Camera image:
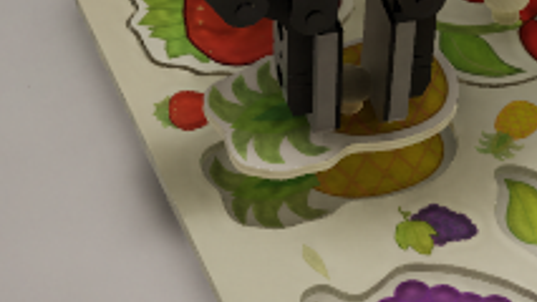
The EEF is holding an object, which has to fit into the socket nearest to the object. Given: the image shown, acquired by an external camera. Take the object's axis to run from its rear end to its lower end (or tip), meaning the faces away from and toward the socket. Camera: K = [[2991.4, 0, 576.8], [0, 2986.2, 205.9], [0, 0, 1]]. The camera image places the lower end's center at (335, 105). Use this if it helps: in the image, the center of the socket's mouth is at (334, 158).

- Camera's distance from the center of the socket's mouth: 81.4 cm

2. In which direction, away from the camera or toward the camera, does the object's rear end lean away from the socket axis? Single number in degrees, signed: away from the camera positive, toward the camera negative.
-5

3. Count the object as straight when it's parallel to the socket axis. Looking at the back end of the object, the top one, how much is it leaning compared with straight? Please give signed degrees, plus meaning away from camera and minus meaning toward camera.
-5°

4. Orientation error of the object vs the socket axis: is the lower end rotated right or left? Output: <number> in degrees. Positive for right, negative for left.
-5

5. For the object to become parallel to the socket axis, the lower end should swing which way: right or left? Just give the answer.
Right
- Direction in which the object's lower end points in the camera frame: [-0.13, 0.62, 0.78]
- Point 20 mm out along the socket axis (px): (332, 107)
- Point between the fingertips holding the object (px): (351, 84)
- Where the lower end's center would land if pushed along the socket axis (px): (337, 158)
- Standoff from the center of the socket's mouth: 20 mm
